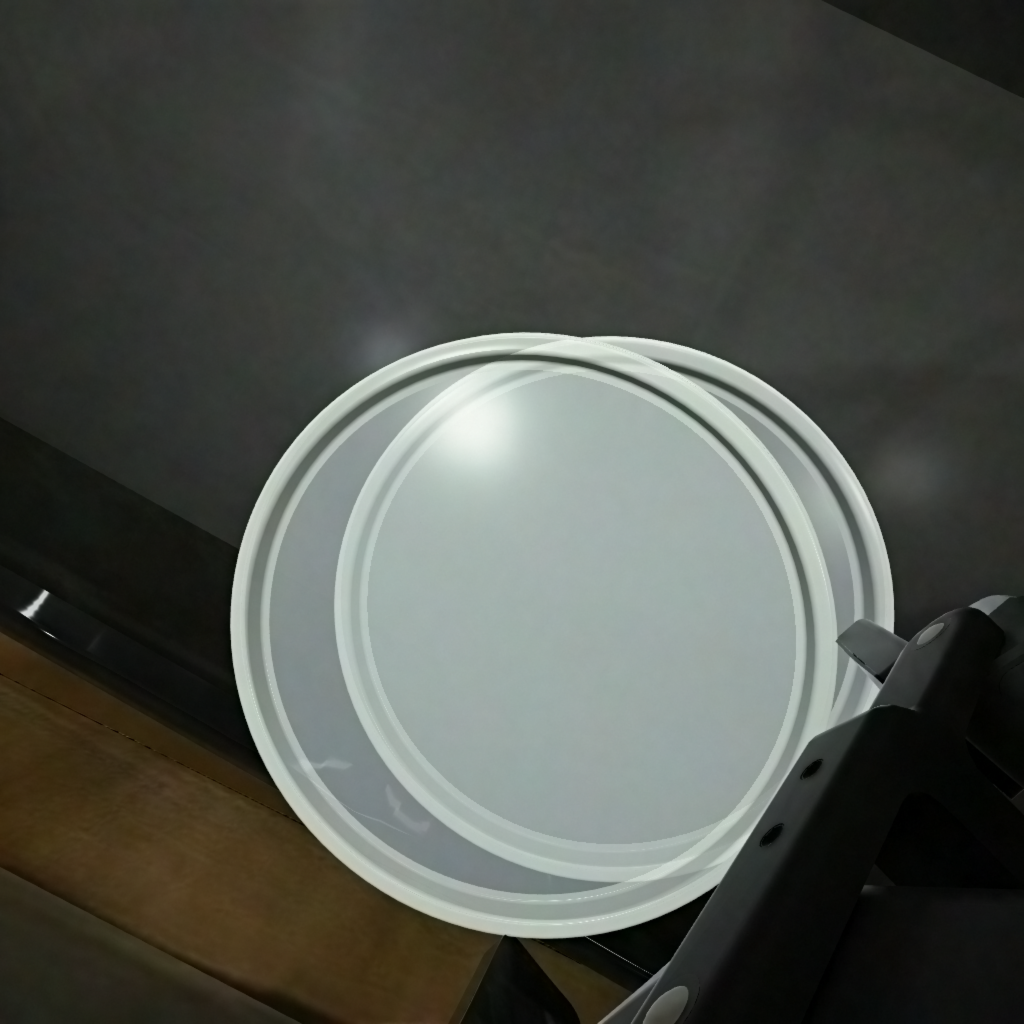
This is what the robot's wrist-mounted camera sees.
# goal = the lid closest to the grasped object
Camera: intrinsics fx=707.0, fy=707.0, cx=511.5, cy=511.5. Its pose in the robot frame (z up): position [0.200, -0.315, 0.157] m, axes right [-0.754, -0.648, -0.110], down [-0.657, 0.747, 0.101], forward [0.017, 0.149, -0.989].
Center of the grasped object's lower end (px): (518, 635)
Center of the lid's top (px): (602, 621)
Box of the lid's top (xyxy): [332, 336, 895, 884]
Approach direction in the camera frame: [0.11, -0.10, 0.99]
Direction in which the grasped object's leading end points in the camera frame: [0.17, -0.07, 0.98]

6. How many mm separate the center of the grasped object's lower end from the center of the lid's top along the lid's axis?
Hard to tell from nearly end-on: roughly 3 to 20 mm. A side view would settle it.
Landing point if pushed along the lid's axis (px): (522, 624)
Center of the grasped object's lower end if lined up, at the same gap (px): (602, 632)

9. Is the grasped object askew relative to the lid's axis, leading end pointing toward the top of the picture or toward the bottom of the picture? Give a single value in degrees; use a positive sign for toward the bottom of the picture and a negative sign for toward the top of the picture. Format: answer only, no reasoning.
2

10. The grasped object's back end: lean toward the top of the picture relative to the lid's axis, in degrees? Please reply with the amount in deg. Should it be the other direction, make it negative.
2

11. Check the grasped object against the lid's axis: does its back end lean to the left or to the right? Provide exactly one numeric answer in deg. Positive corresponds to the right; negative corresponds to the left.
-3

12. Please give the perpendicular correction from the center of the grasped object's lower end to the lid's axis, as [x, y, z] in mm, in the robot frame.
[-12.1, -12.0, 0.0]

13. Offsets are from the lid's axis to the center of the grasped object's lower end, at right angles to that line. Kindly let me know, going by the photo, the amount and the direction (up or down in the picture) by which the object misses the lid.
Down, 1 mm

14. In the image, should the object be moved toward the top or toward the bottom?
Top

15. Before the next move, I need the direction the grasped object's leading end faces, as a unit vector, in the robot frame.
[-0.06, -0.02, -1.00]

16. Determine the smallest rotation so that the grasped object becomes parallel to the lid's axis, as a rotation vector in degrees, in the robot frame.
[1, -4, 0]

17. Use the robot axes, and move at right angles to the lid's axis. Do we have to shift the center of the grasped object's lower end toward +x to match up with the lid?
No

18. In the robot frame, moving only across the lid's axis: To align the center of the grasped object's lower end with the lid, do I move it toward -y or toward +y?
-y
